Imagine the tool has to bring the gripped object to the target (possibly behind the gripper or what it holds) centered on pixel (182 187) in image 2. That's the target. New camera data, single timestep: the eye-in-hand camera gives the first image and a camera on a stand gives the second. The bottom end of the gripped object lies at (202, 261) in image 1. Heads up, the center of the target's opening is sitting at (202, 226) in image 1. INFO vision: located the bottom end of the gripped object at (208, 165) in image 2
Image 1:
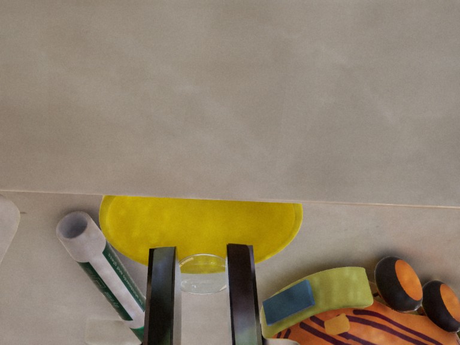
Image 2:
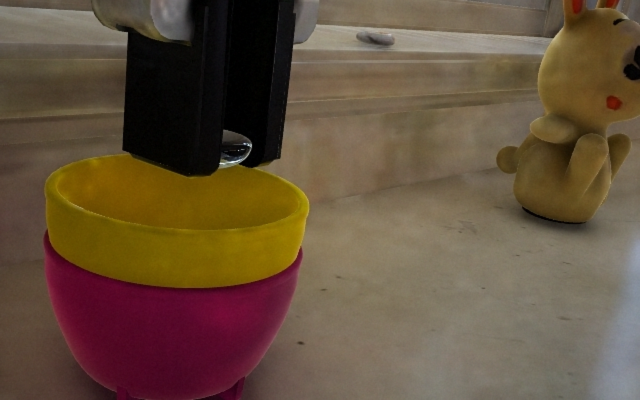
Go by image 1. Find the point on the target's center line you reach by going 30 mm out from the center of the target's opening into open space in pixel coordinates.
(203, 325)
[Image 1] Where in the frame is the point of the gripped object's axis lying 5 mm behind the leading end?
(203, 276)
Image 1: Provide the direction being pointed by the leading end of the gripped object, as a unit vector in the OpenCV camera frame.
[-0.05, -0.76, 0.65]
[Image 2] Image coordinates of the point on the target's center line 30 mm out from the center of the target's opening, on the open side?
(192, 55)
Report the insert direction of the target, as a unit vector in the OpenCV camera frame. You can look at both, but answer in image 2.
[-0.13, 0.95, 0.29]
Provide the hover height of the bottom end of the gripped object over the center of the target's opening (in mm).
7.2 mm
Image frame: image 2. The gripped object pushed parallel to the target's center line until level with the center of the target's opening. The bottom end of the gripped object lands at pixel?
(205, 196)
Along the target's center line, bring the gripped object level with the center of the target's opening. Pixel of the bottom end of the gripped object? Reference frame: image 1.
(202, 240)
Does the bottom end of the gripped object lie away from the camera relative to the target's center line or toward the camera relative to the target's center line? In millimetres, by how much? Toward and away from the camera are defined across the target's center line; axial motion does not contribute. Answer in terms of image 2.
toward, 5.3 mm
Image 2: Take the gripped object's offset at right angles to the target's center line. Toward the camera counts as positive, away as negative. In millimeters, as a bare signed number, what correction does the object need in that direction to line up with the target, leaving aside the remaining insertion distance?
-5.3
